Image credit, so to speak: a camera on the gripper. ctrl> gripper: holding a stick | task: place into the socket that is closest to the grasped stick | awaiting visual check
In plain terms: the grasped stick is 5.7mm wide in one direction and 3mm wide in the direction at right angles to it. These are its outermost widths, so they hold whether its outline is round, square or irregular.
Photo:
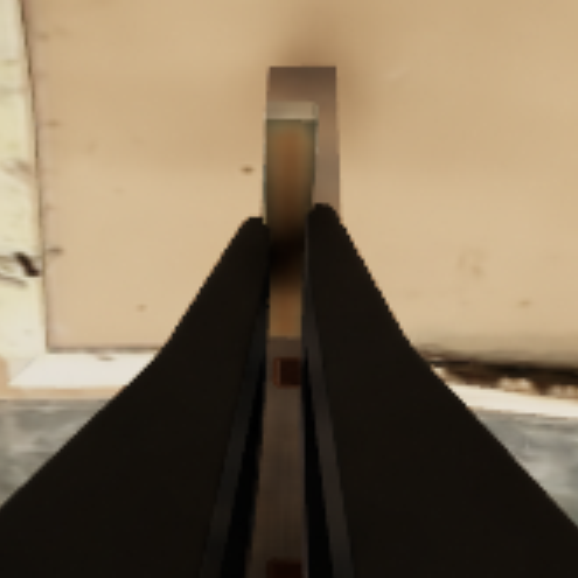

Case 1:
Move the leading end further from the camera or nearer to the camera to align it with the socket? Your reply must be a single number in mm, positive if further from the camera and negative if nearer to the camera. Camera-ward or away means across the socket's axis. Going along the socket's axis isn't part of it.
-4.7
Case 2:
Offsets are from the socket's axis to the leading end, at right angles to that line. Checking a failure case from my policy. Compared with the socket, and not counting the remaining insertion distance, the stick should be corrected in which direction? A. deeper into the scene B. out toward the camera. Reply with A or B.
B
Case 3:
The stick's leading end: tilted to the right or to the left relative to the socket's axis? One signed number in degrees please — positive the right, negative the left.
-0.6
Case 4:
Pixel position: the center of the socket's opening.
[301, 372]
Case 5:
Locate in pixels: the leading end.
[284, 329]
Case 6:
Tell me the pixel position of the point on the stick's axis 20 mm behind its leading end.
[287, 242]
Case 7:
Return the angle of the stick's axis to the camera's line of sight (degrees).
30.0
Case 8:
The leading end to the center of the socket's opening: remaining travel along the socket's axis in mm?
2.7 mm
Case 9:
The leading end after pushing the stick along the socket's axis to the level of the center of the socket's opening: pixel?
[284, 340]
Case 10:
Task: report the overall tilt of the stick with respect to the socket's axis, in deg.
1.3
